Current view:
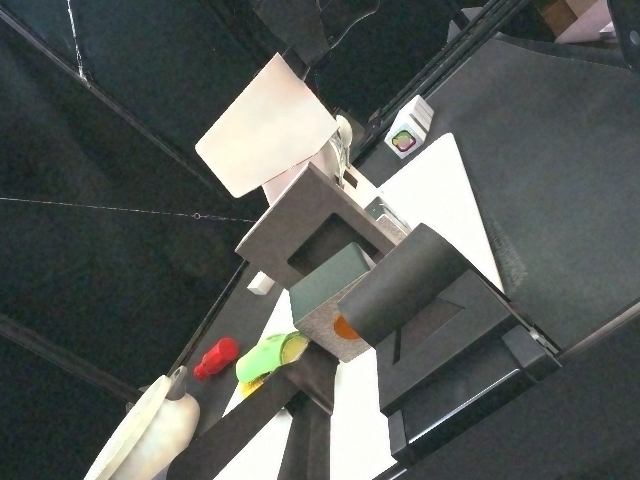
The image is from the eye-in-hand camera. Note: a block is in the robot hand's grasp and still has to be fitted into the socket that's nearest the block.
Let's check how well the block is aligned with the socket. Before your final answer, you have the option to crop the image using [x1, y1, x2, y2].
[280, 130, 500, 350]
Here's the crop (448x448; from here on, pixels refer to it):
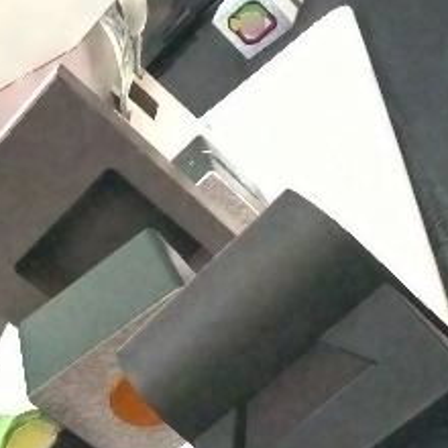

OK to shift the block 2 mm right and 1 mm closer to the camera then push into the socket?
No. That move goes the wrong way. Tilt the block's back end 11.0° left and 10.6° closer to the camera, pivoting on its leading end. Turn it 9.5° counterclockwise, as seen from its back end. Move the block 2 mm left and 1 mm closer to the camera. Then guide it straight in.

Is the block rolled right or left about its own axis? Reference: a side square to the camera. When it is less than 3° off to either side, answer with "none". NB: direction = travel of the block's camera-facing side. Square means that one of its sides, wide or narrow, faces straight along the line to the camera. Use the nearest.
left

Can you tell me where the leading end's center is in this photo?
(128, 319)

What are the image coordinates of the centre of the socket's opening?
(114, 264)

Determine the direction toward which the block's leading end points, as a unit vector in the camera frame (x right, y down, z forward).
[-0.19, -0.52, 0.83]

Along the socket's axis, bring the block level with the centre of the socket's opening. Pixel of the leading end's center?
(123, 267)

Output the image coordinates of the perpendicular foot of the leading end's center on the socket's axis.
(117, 315)
